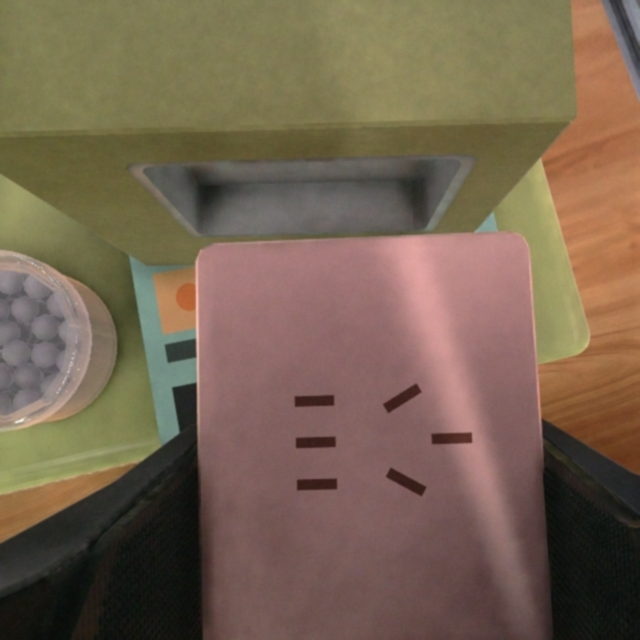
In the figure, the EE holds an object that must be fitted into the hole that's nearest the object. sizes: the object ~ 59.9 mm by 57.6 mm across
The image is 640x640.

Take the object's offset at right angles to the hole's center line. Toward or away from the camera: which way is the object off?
Toward the camera

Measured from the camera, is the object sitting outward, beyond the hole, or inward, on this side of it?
Inward

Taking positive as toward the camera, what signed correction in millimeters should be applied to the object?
-15.1 mm

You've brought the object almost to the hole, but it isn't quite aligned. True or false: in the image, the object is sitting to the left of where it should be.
False

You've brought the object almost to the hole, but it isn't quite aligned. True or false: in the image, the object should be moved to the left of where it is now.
True

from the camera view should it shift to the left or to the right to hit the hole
to the left
